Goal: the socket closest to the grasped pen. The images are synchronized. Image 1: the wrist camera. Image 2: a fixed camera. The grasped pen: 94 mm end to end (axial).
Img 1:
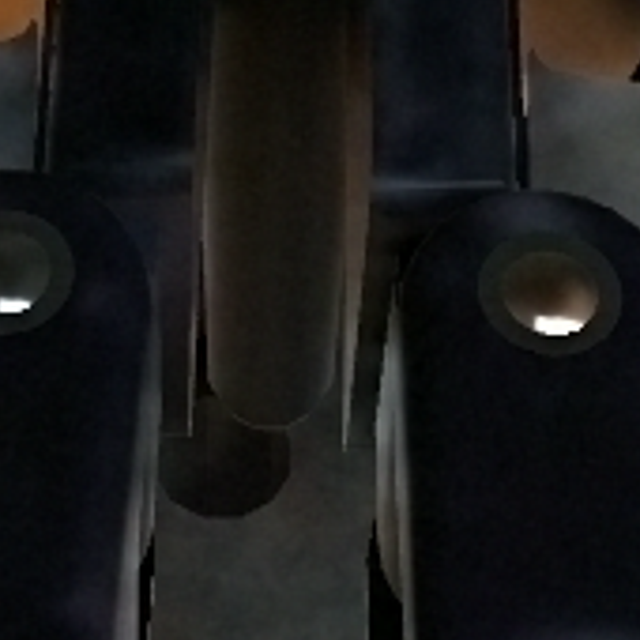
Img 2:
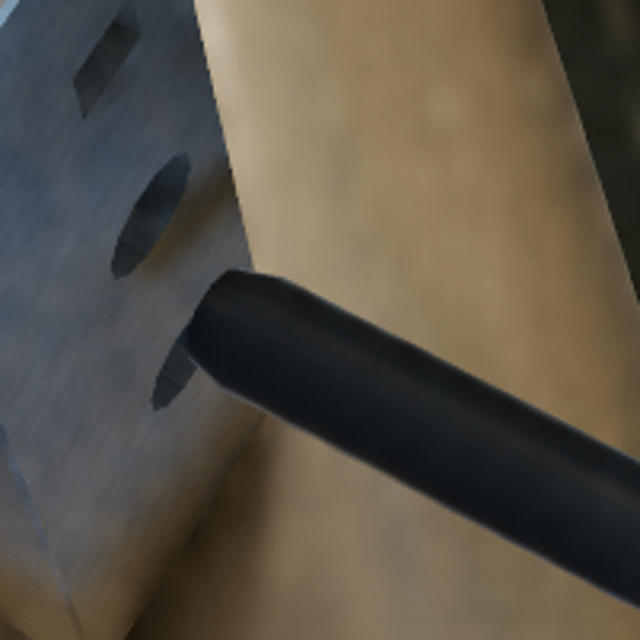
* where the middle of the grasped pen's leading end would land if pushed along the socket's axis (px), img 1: [268, 431]
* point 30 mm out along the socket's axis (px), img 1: [223, 280]
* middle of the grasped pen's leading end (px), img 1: [270, 383]
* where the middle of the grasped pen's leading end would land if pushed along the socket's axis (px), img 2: [128, 264]

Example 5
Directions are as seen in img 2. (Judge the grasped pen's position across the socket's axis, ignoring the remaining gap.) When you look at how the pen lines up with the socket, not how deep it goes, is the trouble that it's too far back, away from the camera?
Yes

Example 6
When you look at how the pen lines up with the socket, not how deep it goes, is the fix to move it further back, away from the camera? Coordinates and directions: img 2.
No
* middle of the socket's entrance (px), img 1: [222, 455]

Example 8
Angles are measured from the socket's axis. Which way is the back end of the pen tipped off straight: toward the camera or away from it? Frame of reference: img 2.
The back end is tipped toward the camera.

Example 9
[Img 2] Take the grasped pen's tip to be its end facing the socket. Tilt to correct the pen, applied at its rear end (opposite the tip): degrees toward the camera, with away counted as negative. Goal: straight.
-7°
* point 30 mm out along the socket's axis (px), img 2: [447, 385]
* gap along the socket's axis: 9 mm

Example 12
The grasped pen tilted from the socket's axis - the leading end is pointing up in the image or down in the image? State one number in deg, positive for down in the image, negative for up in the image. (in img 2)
2

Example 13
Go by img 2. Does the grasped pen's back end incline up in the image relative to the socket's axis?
yes
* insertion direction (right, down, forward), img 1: [-0.04, 0.62, 0.79]
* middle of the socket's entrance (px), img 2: [150, 216]
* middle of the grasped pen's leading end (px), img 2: [214, 314]

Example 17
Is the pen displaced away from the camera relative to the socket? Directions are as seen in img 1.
Yes
